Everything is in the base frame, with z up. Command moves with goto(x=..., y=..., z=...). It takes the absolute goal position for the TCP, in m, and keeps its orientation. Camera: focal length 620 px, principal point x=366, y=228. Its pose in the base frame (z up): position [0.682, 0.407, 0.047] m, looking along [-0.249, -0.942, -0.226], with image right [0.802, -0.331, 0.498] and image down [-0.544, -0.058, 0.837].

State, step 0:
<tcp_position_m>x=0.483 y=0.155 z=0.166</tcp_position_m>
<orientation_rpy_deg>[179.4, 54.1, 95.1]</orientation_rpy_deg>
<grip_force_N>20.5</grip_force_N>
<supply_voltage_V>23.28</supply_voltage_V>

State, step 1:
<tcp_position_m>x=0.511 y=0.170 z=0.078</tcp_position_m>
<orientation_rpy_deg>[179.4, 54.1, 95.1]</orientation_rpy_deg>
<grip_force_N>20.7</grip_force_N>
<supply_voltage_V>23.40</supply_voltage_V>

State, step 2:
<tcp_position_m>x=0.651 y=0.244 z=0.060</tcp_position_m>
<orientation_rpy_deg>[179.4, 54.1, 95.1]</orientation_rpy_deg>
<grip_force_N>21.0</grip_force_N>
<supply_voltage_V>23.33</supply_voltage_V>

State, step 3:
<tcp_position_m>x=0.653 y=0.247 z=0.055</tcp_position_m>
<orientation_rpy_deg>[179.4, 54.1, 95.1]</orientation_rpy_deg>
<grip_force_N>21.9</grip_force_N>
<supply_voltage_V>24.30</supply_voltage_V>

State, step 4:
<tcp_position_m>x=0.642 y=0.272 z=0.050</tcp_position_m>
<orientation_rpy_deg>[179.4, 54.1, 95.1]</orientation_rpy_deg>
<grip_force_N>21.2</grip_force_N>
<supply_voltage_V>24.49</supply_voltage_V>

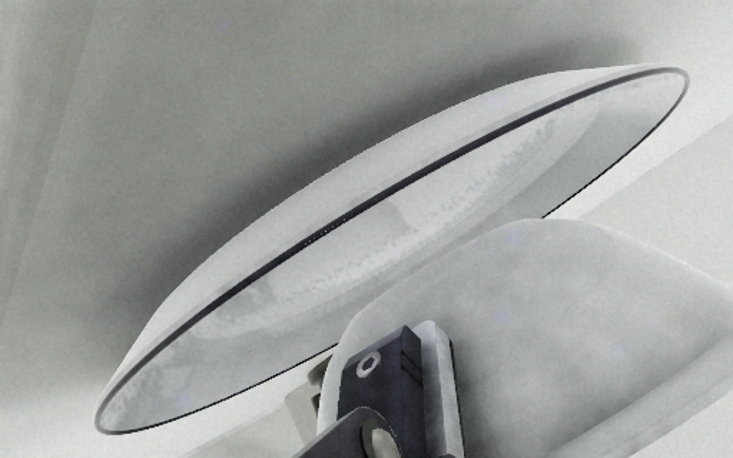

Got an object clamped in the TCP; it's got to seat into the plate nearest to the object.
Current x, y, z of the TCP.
x=0.642 y=0.272 z=0.050

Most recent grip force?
21.2 N

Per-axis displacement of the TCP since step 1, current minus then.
x=0.131 y=0.102 z=-0.028

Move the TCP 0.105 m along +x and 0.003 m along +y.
goto(x=0.747, y=0.275, z=0.050)
